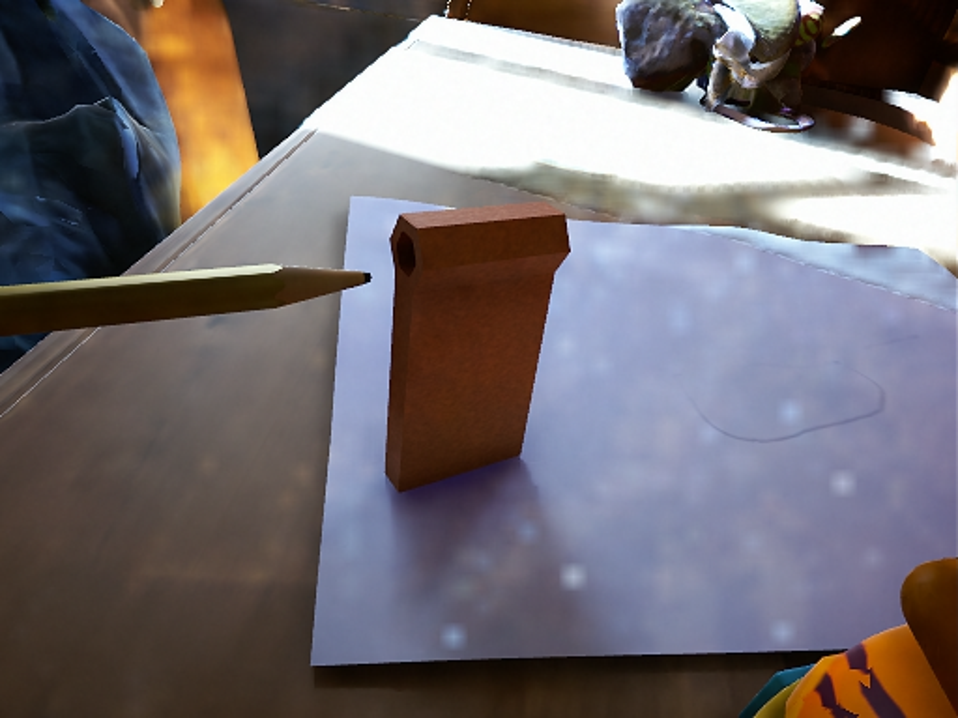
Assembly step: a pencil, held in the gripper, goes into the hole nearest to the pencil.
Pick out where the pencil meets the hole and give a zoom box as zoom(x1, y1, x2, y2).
zoom(210, 150, 540, 480)
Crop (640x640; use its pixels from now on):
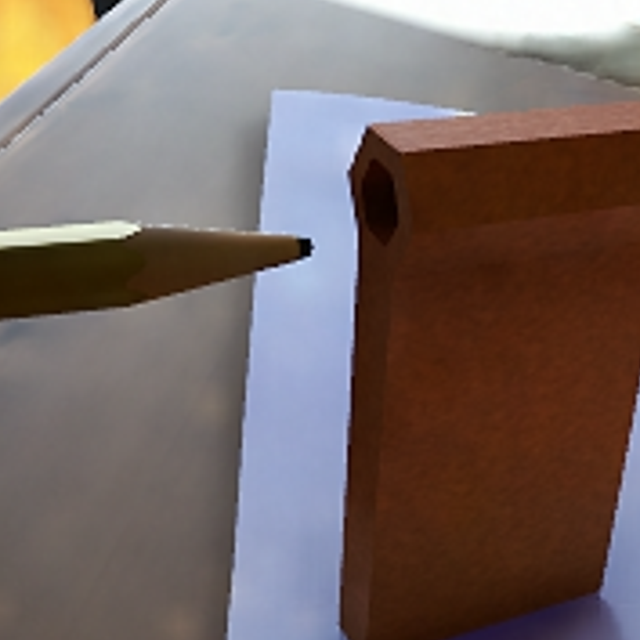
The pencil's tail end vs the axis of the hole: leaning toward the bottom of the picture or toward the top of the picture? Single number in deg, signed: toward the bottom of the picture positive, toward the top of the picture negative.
-1.8
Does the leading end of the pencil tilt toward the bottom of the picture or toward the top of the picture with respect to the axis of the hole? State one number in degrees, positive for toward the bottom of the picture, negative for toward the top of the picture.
1.8
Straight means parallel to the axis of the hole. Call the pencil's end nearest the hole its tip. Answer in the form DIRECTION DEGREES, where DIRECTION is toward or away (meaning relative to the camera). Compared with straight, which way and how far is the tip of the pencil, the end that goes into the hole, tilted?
toward 9.6
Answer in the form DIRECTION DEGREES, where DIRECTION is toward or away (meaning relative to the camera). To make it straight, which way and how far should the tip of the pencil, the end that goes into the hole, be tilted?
away 9.6
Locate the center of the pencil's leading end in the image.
[313, 246]
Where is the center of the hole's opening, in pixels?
[379, 202]
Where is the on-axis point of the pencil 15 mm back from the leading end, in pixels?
[148, 262]
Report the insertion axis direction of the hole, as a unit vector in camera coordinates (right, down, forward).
[0.86, -0.18, 0.49]
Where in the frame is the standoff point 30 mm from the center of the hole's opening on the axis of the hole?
[63, 238]
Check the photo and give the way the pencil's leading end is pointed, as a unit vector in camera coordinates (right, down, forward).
[0.93, -0.13, 0.34]
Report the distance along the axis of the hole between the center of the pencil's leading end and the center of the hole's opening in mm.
8.2 mm
